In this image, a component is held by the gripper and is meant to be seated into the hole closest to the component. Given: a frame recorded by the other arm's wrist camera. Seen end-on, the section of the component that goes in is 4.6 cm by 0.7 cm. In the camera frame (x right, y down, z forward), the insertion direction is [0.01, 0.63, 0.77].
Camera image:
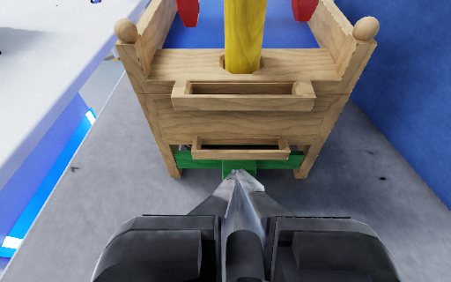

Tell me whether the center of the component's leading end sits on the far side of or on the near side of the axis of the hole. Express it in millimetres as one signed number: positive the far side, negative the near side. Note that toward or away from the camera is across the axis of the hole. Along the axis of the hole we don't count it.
+0.1

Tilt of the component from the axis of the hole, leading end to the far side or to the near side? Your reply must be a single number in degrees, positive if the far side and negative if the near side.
-17

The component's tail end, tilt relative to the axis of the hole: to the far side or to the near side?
far side

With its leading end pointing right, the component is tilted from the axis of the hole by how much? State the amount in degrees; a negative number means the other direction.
+3

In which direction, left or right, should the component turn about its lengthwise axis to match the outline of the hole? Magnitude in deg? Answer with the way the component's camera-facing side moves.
5° left

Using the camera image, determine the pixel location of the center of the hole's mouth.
(242, 86)

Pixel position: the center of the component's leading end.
(246, 24)

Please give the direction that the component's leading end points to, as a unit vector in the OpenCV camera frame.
[0.04, 0.84, 0.55]

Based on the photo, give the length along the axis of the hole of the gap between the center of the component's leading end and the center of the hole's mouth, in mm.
26.4

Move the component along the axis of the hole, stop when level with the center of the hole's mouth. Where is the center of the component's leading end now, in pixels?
(243, 86)

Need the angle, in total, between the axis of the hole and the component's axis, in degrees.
18
